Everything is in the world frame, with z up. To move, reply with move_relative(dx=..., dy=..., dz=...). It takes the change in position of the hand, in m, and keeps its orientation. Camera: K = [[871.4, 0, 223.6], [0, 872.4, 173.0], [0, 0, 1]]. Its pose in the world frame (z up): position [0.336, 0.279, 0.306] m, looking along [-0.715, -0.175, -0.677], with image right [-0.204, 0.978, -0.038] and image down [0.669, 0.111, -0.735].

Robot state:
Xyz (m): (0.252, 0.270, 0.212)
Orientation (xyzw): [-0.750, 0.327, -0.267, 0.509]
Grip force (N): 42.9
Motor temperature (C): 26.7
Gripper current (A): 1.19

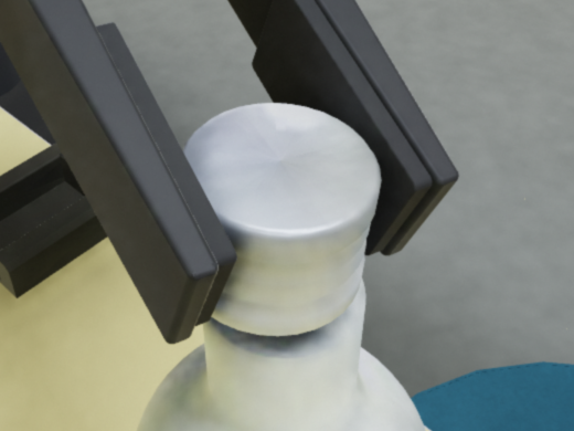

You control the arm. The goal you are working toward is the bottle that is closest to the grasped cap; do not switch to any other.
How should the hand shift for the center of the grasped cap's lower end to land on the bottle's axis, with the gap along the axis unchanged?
move_relative(dx=-0.001, dy=0.002, dz=0.000)
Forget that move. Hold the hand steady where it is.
move_relative(dx=0.000, dy=0.000, dz=0.000)
